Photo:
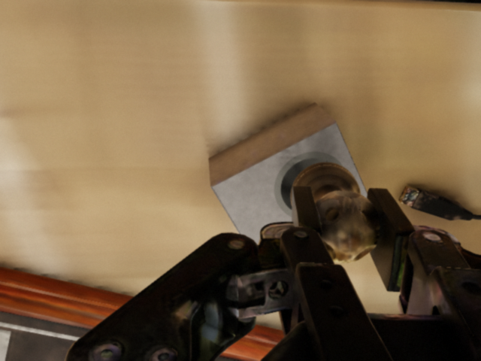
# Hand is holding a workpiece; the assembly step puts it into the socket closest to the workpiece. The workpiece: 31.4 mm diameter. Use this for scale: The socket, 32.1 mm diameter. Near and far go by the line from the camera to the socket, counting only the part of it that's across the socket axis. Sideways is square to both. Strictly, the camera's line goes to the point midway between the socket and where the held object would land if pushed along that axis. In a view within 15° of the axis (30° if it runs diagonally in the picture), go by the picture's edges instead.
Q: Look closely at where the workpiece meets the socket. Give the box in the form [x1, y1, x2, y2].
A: [170, 30, 450, 310]
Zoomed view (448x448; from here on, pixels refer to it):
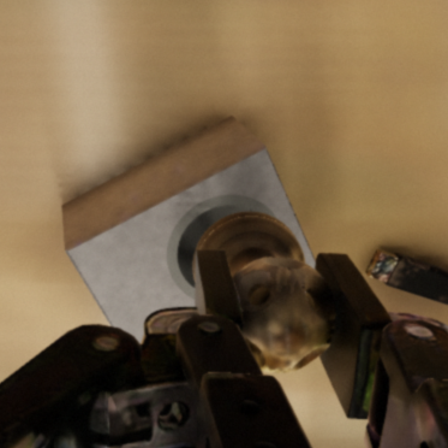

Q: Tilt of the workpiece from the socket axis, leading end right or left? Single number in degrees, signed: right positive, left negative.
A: 1

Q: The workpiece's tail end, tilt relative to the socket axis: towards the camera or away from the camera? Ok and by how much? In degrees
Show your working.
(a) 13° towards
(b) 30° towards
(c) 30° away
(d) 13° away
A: Leading end at (246, 265)
50 mm back along its center line: (280, 321)
If it were straight, that would be at (307, 360)
The difference has a component of 43.3 px towards the camera
At about 3.76 px/mm, that's 43.3 / 3.76 = 11.5 mm
Its tail end leans asin(11.5 / 50) = 13° that way, so its leading end points away from the camera
Answer: a

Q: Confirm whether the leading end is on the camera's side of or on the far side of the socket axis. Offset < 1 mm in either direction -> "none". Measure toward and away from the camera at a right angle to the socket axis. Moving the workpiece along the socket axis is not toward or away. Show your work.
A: Leading end at (246, 265), socket at (225, 251)
Gap along the axis ≈ 25.5 mm
Pushed straight in, it lands at (225, 231)
Its miss has a component of 17.2 px towards the camera
Scale that way ≈ 2.76 px/mm
Offset = 17.2 / 2.76 = 6.2 mm
Answer: Camera's side

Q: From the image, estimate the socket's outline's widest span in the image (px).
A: 99 px

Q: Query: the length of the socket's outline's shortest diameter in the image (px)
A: 87 px

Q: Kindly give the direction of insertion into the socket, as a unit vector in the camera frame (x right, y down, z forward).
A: [-0.09, -0.39, 0.92]

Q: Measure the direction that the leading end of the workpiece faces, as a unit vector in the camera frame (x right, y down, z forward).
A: [0.04, -0.21, 0.98]

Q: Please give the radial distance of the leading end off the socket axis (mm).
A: 7.1 mm
